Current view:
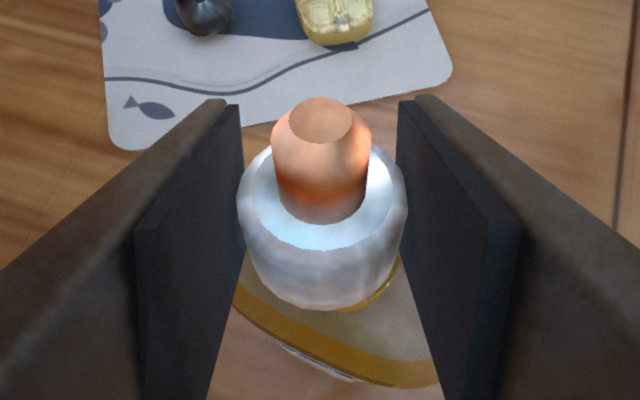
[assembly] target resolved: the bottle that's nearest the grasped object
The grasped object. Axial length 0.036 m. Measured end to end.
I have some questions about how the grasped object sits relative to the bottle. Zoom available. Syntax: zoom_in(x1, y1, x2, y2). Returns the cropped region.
zoom_in(200, 50, 500, 350)
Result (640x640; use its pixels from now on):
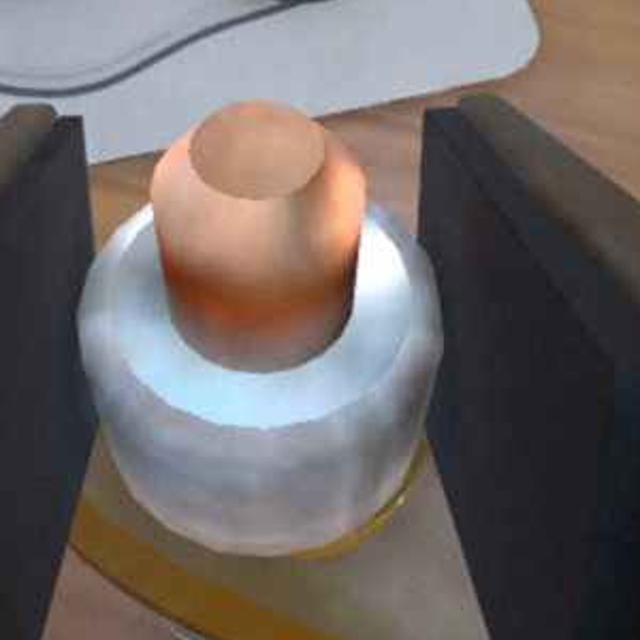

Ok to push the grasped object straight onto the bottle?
Not yet. Swing the grasped object's rear end 13° toward the camera, pivoting on its lower end. Move the grasped object 4.6 mm right. Then slide it straight on.
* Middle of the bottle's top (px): (308,415)
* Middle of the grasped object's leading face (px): (263,405)
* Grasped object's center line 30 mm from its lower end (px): (258,207)
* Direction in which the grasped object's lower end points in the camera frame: [0.02, 0.56, 0.83]
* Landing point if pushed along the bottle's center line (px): (263,415)
